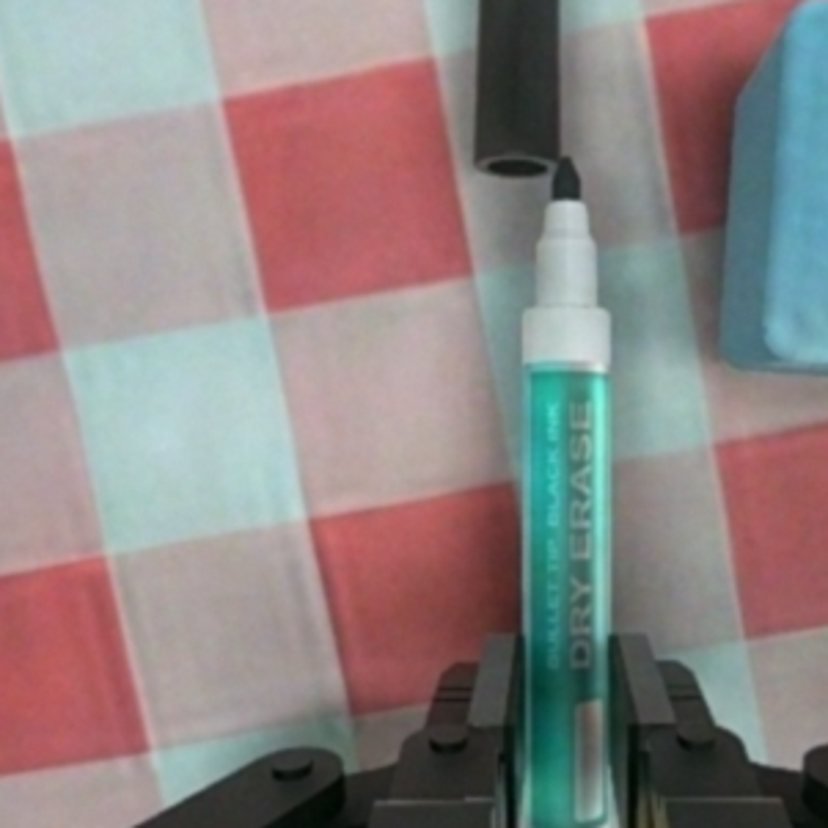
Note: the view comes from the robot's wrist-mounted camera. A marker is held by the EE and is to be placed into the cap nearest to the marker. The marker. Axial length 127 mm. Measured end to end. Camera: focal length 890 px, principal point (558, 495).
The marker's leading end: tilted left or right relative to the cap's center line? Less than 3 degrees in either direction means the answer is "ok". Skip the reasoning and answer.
ok
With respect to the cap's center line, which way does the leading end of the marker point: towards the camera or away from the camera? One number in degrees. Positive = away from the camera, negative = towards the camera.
+4
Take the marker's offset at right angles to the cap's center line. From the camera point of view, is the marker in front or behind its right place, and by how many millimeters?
In front, 10.0 mm
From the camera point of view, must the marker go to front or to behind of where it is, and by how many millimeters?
To behind, 10.0 mm
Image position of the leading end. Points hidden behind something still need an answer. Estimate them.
(566, 156)
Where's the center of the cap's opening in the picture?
(517, 167)
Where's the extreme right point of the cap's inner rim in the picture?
(547, 168)
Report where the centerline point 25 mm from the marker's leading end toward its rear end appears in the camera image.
(566, 304)
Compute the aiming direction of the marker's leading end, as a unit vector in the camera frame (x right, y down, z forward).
[0.00, -1.00, -0.04]
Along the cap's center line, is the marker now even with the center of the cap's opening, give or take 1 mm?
Yes
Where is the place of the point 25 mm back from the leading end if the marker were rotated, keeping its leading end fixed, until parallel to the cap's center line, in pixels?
(563, 305)
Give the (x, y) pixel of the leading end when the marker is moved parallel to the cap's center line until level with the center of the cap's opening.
(566, 153)
